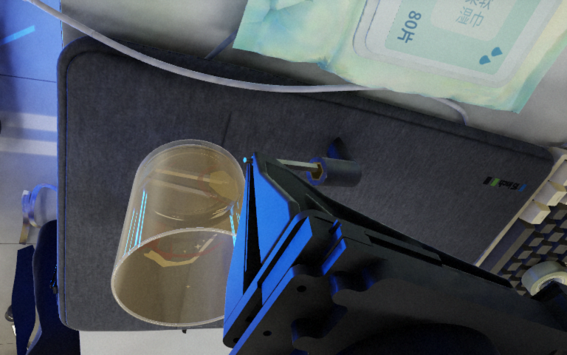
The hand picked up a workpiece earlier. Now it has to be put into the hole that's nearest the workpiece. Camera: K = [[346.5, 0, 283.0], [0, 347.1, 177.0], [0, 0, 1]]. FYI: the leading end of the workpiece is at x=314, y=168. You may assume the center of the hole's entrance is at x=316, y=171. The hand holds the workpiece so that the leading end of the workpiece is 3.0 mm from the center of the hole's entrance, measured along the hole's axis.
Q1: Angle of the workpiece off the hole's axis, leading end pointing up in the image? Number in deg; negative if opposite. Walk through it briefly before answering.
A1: Leading end at x=314, y=168
30 mm back along its center line: x=275, y=163
If it were straight, that would be at x=275, y=164
The difference has a component of 0.7 px up in the image
At about 1.9 px/mm, that's 0.7 / 1.9 = 0.4 mm
Its rear end leans asin(0.4 / 30) = 1° that way, so its leading end points down in the image
So: -1

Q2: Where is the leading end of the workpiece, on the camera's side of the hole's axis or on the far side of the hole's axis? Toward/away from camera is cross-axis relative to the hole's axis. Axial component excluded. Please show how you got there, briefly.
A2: Leading end at x=314, y=168, hole at x=316, y=171
Gap along the axis ≈ 3.0 mm
Pushed straight in, it lands at x=318, y=168
Its miss has a component of 1.9 px towards the camera
Scale that way ≈ 1.23 px/mm
Offset = 1.9 / 1.23 = 1.5 mm
So: Camera's side

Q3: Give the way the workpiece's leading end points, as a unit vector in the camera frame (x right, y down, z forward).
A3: [0.76, 0.06, 0.65]

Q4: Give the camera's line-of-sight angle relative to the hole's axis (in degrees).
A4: 44°

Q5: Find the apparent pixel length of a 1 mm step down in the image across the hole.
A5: 1.7

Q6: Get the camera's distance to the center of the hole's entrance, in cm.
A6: 20.7 cm

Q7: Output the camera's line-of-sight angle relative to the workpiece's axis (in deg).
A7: 44°
